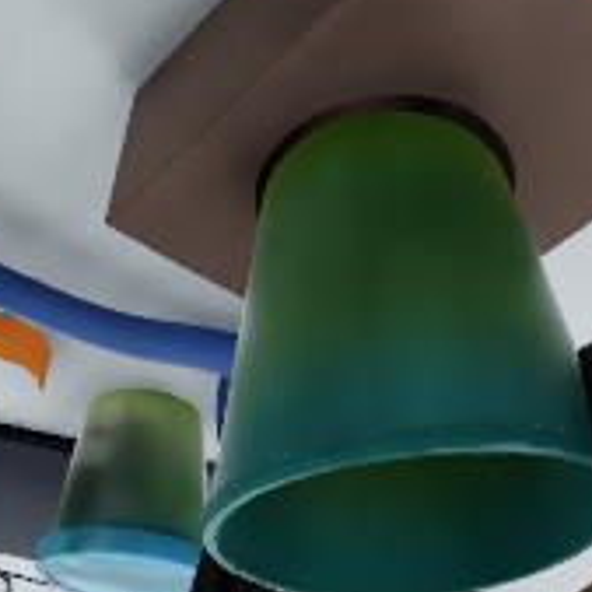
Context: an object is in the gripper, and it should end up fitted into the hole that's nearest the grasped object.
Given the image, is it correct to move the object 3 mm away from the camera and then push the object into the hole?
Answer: Yes. It's already straight, so go ahead.

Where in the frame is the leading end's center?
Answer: [385, 201]

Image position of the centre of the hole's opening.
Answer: [387, 200]

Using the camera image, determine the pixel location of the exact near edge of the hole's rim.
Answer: [371, 96]

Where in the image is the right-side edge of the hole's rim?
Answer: [516, 180]

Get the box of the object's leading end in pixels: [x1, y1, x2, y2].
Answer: [265, 106, 502, 278]

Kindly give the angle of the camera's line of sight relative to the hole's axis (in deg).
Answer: 45°

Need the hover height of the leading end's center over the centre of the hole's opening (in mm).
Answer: 3 mm

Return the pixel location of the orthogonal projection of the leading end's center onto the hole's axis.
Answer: [388, 210]
